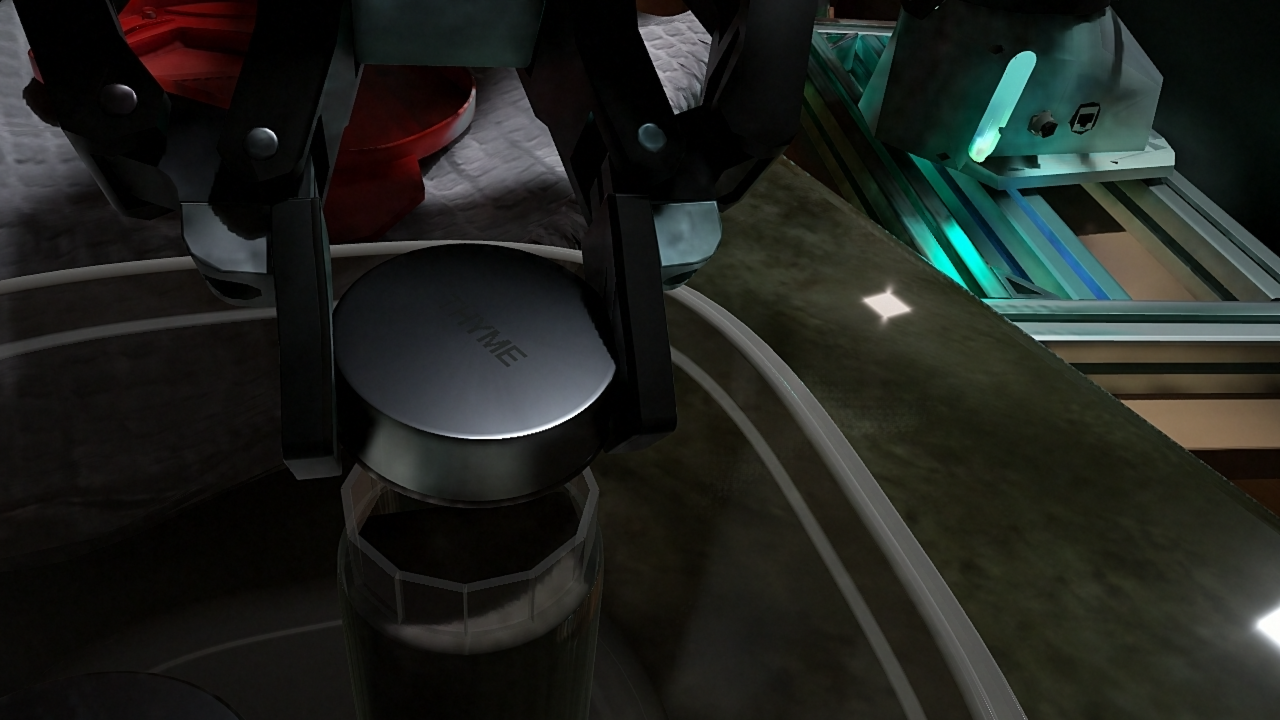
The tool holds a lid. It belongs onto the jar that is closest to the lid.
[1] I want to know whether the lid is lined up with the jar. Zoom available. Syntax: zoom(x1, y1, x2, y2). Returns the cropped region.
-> zoom(240, 210, 680, 650)
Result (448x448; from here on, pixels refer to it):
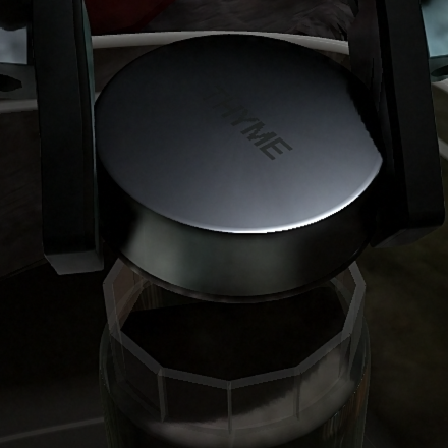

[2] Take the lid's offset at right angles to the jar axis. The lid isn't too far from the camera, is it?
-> Yes, it is.

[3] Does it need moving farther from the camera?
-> No.

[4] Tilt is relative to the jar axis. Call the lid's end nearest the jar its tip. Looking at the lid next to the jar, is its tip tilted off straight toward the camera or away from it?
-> Its tip is tilted off away from the camera.

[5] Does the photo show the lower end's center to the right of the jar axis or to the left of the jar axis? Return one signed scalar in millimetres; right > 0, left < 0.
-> 0.7

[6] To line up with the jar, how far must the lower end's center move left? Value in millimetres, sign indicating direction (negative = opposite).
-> 0.7

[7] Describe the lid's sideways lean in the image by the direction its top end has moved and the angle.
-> Right, 3°

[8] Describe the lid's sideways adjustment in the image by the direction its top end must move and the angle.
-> Left, 3°
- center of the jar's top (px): (236, 284)
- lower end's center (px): (239, 188)
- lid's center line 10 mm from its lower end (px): (242, 143)
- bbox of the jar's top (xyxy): [104, 199, 364, 387]
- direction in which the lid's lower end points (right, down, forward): [-0.16, 0.71, 0.69]
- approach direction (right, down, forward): [-0.09, 0.79, 0.61]
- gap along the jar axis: 4.4 mm
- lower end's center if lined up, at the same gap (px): (236, 262)
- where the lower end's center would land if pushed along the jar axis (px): (240, 209)
